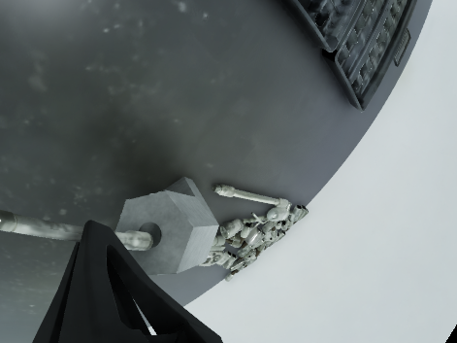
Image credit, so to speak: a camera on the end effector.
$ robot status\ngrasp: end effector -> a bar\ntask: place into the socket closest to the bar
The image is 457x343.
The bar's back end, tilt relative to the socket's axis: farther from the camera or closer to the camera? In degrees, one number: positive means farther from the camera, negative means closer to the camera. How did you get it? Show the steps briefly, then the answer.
Leading end at x=146, y=241
50 mm back along its center line: x=86, y=235
If it were straight, that would be at x=90, y=245
The difference has a component of 4.3 px farther from the camera
At about 1.57 px/mm, that's 4.3 / 1.57 = 2.7 mm
Its back end leans asin(2.7 / 50) = 3° that way, so its leading end points closer to the camera
Answer: 3
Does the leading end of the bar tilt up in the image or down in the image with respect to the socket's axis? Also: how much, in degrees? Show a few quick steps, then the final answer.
Leading end at x=146, y=241
50 mm back along its center line: x=86, y=235
If it were straight, that would be at x=90, y=245
The difference has a component of 9.9 px up in the image
At about 2.09 px/mm, that's 9.9 / 2.09 = 4.7 mm
Its back end leans asin(4.7 / 50) = 5° that way, so its leading end points down in the image
Answer: Down, 5°
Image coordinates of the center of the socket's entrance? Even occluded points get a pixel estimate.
x=149, y=235
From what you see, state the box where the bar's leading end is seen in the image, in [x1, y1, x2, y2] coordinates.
[139, 232, 154, 250]
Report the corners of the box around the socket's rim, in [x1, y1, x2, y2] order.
[137, 221, 161, 248]
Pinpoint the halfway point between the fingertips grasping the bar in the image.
x=94, y=231
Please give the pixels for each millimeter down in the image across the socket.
1.6
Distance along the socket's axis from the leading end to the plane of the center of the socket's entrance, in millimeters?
5.0 mm
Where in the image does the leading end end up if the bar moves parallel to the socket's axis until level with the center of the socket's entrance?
x=150, y=241
